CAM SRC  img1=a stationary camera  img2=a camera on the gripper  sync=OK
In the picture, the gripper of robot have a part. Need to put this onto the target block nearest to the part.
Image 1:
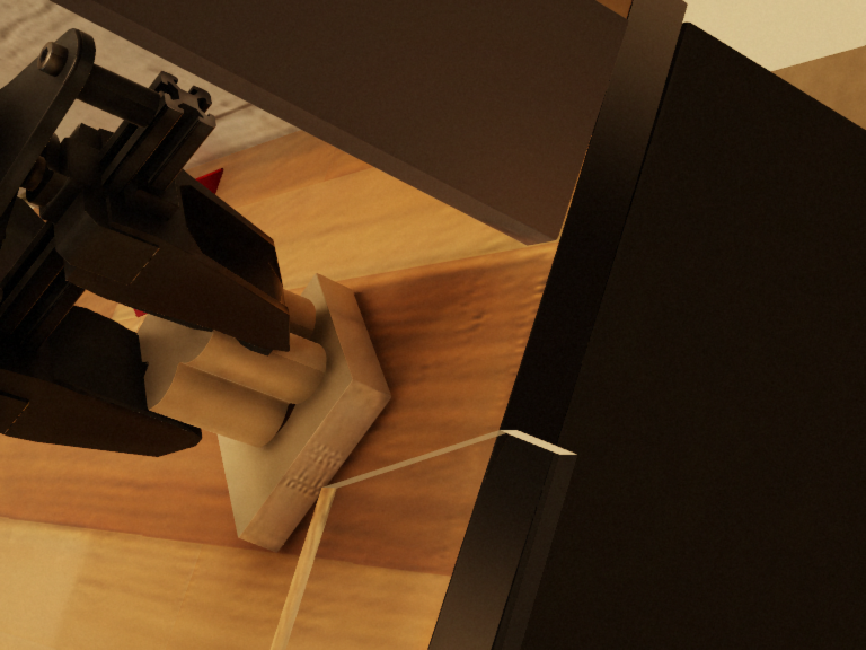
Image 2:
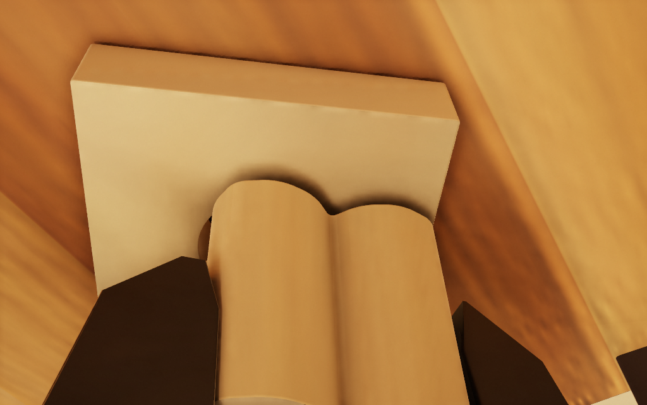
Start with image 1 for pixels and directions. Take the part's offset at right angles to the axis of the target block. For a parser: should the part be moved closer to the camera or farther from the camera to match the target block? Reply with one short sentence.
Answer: It should be moved farther from the camera.
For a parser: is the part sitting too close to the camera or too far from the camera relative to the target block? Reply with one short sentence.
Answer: It is too close to the camera.
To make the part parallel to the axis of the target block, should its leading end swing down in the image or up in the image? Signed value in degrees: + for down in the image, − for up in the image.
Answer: 3
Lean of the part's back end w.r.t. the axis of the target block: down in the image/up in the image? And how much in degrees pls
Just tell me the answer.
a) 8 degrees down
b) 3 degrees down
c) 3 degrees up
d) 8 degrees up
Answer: b
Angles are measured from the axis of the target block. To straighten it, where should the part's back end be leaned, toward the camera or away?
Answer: It should be leaned away from the camera.
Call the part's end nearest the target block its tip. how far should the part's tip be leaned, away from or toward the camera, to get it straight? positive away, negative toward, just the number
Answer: -7°
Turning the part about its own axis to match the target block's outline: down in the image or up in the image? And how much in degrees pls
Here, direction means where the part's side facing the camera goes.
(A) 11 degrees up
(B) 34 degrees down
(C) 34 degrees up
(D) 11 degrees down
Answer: A
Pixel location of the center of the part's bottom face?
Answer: (283, 373)
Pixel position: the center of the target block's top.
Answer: (278, 401)
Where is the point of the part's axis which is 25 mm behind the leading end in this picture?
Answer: (179, 334)
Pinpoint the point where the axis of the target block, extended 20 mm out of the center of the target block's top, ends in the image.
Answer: (193, 364)
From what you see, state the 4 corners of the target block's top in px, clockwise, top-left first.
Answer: (316, 267), (352, 378), (237, 543), (213, 421)
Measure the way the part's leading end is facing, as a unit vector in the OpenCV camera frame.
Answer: [0.77, 0.32, 0.55]
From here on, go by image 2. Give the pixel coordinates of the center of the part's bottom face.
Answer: (309, 260)
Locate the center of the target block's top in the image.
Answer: (262, 250)
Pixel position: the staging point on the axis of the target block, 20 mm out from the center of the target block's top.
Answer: (256, 379)
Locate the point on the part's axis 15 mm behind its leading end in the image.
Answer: (312, 366)
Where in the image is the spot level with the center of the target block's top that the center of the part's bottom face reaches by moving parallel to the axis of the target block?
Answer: (308, 248)
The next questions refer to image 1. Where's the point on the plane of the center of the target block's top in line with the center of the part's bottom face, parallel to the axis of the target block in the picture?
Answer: (292, 377)
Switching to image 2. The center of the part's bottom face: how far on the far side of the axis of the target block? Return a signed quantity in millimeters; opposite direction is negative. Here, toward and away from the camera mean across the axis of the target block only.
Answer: -0.3
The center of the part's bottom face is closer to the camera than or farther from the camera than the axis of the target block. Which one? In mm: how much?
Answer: Closer, 0.3 mm
